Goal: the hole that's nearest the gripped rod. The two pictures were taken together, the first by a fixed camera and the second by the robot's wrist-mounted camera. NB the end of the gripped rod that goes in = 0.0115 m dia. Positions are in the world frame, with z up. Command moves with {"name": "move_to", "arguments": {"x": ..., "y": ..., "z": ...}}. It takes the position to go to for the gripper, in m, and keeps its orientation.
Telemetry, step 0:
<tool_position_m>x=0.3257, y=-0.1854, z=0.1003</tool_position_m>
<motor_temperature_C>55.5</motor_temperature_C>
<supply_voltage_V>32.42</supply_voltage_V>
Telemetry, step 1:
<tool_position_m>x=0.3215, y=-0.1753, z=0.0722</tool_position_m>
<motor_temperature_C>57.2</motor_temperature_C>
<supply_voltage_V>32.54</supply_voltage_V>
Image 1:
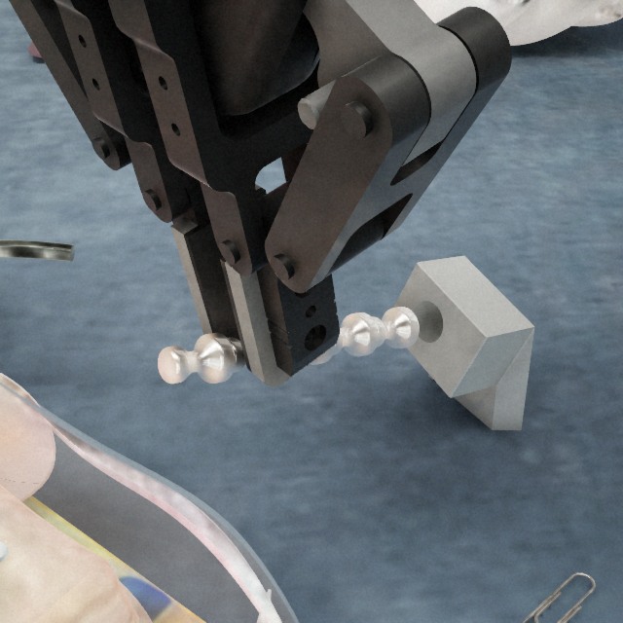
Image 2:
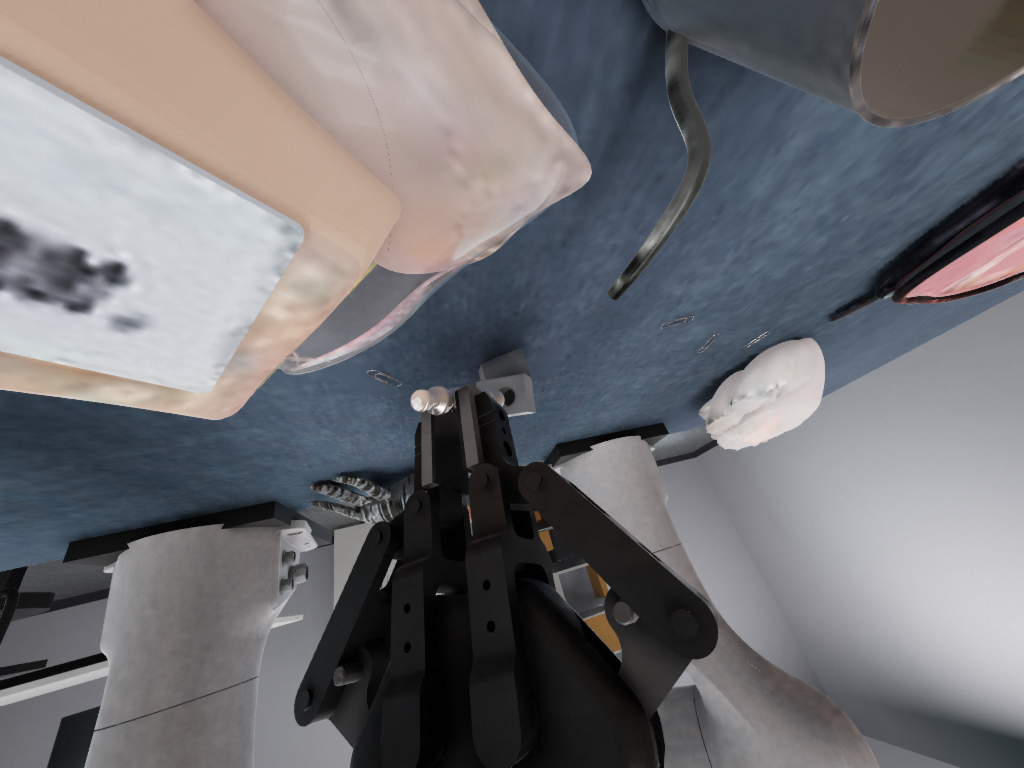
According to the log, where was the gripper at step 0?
x=0.3257, y=-0.1854, z=0.1003
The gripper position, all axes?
x=0.3215, y=-0.1753, z=0.0722
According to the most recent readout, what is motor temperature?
57.2 C
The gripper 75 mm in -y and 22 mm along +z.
{"name": "move_to", "arguments": {"x": 0.3215, "y": -0.2503, "z": 0.0942}}
